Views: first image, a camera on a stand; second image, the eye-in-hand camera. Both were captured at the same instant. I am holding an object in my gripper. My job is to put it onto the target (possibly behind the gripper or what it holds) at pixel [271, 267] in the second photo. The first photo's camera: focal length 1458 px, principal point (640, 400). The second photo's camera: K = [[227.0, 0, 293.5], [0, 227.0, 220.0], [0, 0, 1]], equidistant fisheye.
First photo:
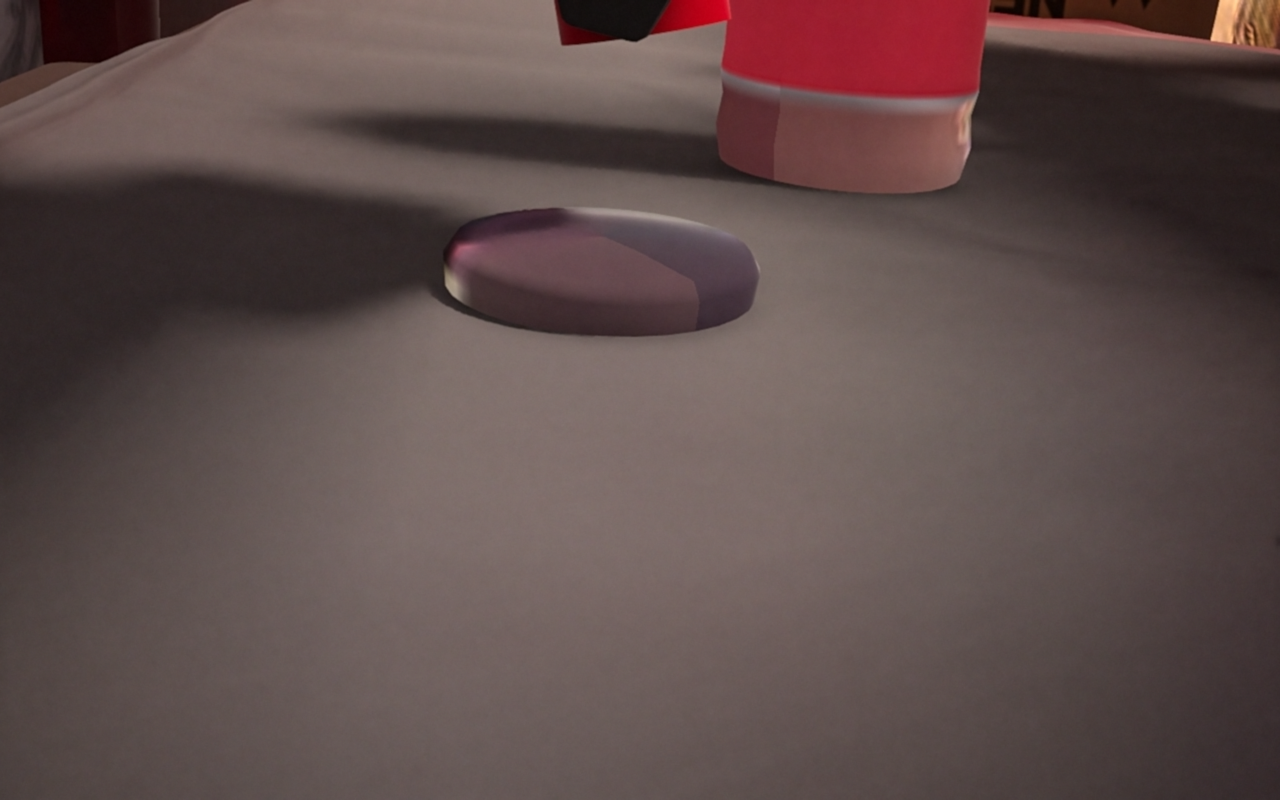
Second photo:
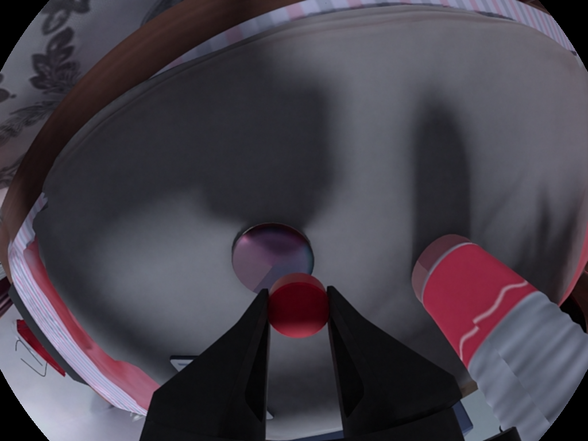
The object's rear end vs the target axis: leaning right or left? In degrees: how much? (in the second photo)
Left, 1.0°

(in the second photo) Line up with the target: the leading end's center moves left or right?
Left

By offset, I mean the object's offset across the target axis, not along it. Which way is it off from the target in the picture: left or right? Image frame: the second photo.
Right

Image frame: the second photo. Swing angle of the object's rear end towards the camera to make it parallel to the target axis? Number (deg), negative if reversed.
-13.1

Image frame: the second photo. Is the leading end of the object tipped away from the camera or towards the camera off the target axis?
Away
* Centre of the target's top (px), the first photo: (603, 237)
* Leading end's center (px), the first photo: (645, 31)
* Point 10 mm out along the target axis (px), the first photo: (606, 180)
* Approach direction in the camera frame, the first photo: [-0.07, 0.93, 0.35]
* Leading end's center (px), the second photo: (297, 299)
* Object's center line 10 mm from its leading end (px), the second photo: (298, 308)
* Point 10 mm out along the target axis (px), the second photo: (270, 275)
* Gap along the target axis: 33.4 mm
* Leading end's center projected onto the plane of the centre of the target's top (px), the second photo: (296, 267)
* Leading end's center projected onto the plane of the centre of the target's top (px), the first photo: (633, 218)
